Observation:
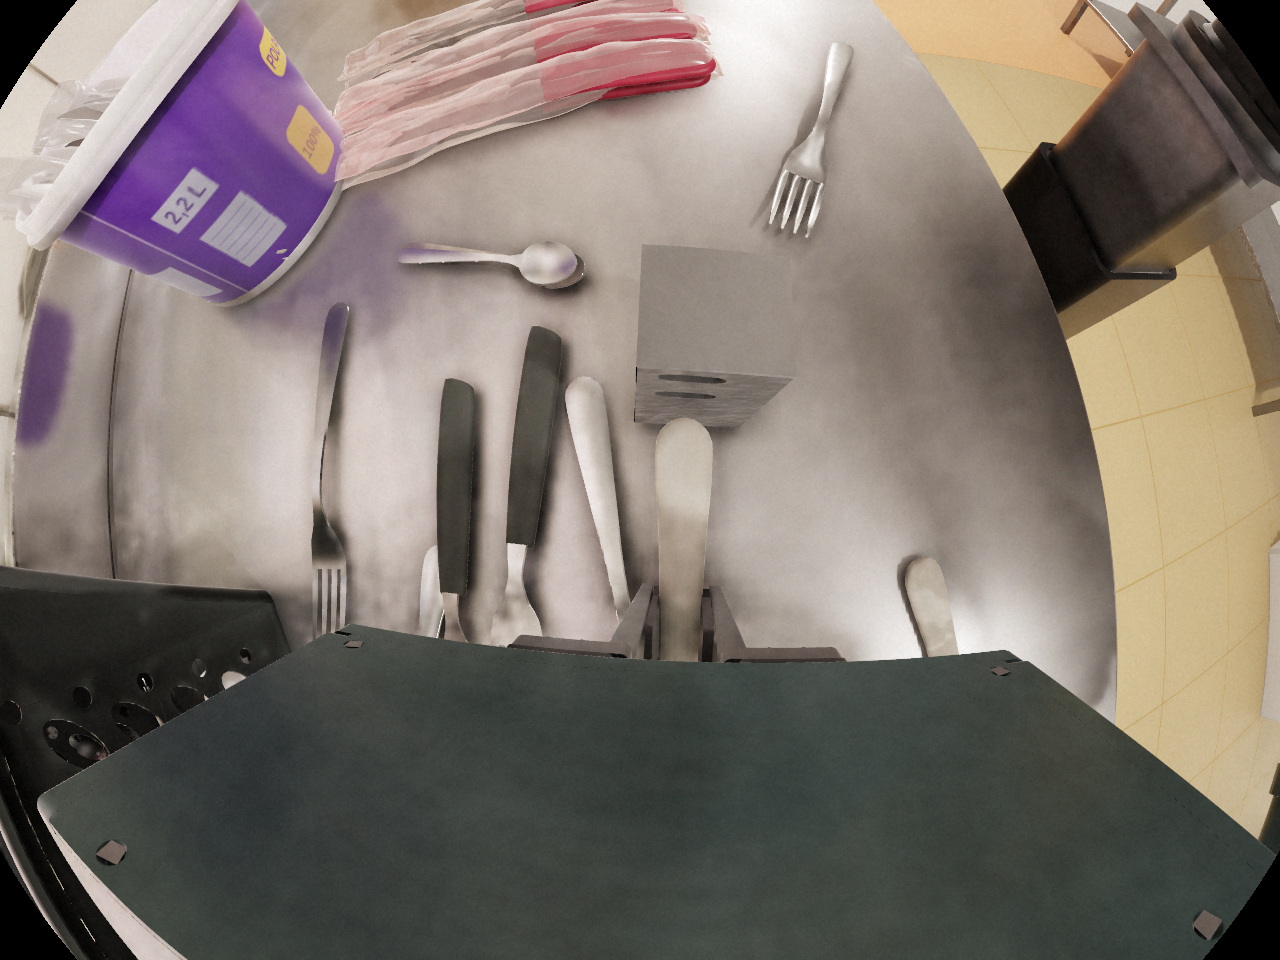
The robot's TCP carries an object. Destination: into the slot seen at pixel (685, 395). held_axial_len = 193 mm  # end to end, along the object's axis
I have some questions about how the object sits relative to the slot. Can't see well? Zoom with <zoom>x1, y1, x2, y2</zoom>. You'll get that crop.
<zoom>490, 330, 840, 680</zoom>
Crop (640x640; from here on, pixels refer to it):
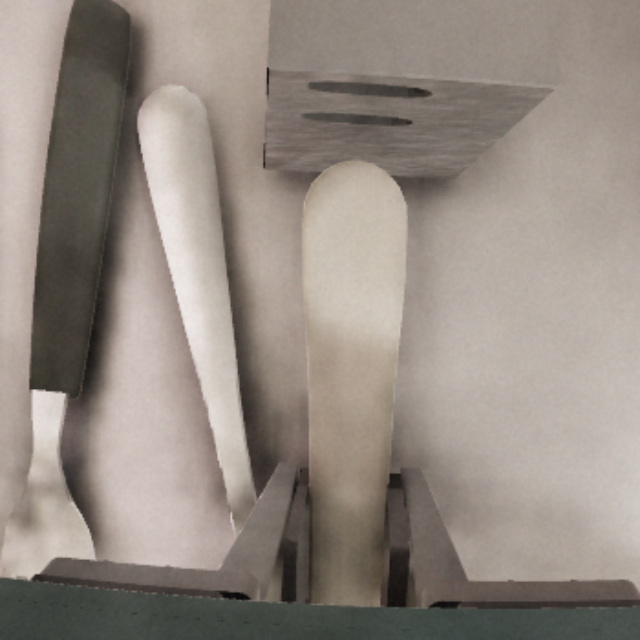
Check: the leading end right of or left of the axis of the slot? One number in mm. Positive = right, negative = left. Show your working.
Leading end at (356, 160), slot at (356, 119)
Gap along the axis ≈ 6.1 mm
Pushed straight in, it lands at (356, 128)
Its miss has a component of 0.4 px right
Scale that way ≈ 5.49 px/mm
Offset = 0.4 / 5.49 = 0.1 mm
Answer: 0.1
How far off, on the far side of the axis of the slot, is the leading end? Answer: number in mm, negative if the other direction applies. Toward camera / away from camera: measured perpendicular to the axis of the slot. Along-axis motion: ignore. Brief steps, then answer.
Leading end at (356, 160), slot at (356, 119)
Gap along the axis ≈ 6.1 mm
Pushed straight in, it lands at (356, 128)
Its miss has a component of 9.4 px away from the camera
Scale that way ≈ 1.36 px/mm
Offset = 9.4 / 1.36 = 6.9 mm
Answer: 6.9
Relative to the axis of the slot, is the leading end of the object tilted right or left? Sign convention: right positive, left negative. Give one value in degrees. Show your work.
Leading end at (356, 160)
50 mm back along its center line: (350, 432)
If it were straight, that would be at (346, 433)
The difference has a component of 3.8 px right
At about 5.48 px/mm, that's 3.8 / 5.48 = 0.7 mm
Its rear end leans asin(0.7 / 50) = 1° that way, so its leading end points left
Answer: -1
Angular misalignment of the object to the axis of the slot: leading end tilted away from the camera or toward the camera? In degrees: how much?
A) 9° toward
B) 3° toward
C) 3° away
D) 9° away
B
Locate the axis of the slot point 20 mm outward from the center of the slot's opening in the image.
(353, 229)
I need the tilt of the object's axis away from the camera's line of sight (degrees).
81
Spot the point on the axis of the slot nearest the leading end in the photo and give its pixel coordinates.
(355, 152)
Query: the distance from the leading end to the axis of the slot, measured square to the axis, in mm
6.9
